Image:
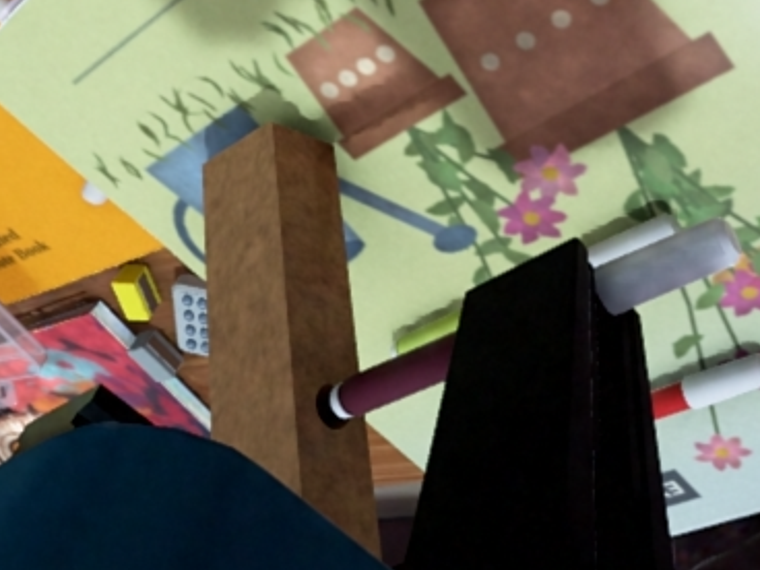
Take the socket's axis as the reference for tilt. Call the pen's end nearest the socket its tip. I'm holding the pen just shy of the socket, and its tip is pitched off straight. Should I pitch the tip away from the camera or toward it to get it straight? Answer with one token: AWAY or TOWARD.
AWAY
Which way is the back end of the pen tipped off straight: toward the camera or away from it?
The back end is tipped away from the camera.
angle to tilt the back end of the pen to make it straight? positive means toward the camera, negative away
+4°
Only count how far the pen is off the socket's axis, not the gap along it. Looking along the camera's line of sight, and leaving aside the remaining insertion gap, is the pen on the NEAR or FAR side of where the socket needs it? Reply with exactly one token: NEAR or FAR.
NEAR
